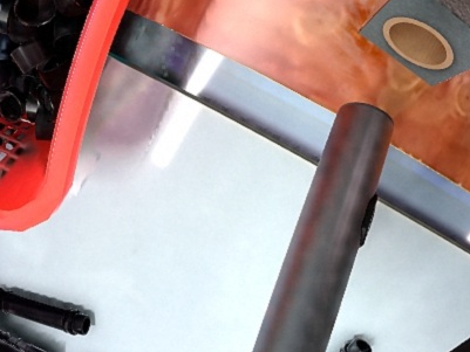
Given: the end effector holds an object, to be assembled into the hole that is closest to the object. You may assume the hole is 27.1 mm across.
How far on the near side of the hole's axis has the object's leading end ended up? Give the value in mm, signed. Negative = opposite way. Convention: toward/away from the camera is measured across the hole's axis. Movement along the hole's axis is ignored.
-16.6

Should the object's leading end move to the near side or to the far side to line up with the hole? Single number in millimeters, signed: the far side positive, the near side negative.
-16.6

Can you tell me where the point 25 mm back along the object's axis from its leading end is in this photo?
(349, 168)

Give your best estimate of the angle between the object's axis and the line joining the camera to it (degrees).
59

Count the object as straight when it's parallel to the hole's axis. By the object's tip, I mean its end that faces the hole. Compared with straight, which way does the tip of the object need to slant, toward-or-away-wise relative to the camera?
Toward the camera

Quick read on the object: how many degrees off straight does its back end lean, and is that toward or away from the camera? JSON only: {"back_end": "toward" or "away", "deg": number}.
{"back_end": "toward", "deg": 12}

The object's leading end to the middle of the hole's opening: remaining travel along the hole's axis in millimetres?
36.5 mm

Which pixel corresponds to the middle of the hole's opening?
(417, 44)

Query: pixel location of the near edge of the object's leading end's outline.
(373, 104)

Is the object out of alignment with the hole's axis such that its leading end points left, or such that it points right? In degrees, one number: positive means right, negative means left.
-10

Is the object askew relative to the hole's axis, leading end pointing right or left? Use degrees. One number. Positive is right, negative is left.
-10

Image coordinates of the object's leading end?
(366, 119)

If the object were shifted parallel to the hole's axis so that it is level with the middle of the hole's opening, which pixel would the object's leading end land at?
(403, 57)

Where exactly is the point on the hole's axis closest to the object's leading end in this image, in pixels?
(378, 110)

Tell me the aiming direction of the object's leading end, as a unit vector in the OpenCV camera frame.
[0.31, -0.91, 0.28]

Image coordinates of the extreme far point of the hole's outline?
(409, 57)
